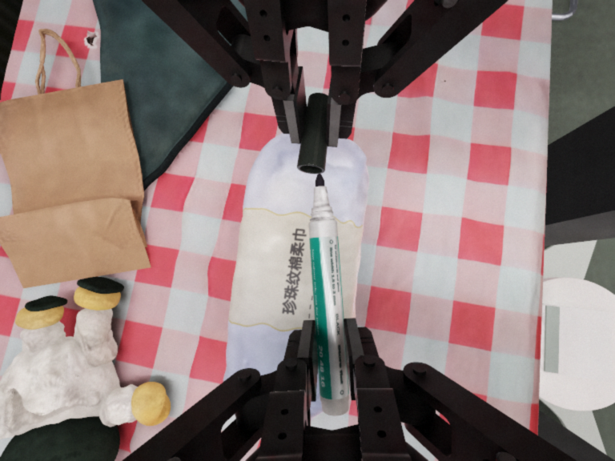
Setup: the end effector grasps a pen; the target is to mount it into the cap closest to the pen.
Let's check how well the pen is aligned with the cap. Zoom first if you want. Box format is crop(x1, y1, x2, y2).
crop(270, 150, 370, 250)
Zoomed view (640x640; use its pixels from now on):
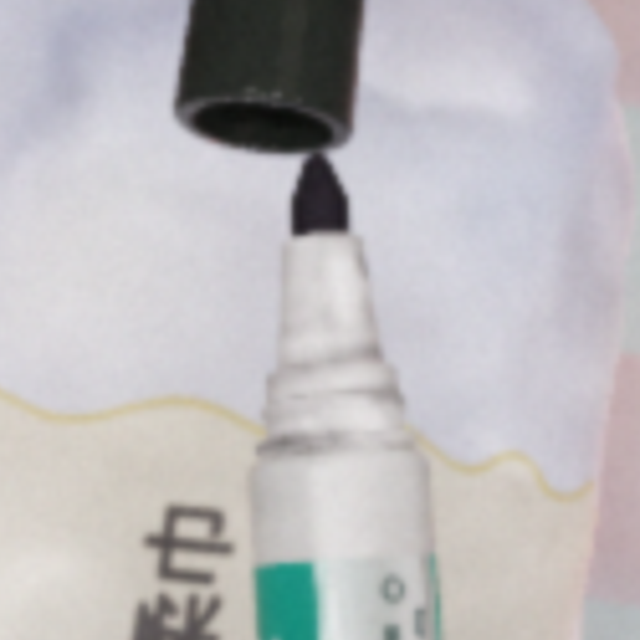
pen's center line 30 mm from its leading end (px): (340, 498)
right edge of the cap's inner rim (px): (333, 135)
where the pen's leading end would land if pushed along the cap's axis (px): (320, 116)
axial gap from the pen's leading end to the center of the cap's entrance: 4 mm
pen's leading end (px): (316, 155)
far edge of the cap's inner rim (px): (260, 148)
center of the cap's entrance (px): (262, 127)
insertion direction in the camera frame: [0.12, -0.99, 0.12]
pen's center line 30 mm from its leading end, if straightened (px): (274, 494)
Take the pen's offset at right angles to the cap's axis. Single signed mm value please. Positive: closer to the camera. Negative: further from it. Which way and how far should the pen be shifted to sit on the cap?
-5
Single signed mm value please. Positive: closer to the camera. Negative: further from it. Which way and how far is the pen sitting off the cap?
5
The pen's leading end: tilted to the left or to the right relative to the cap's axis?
left
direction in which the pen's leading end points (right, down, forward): [-0.07, -1.00, 0.06]
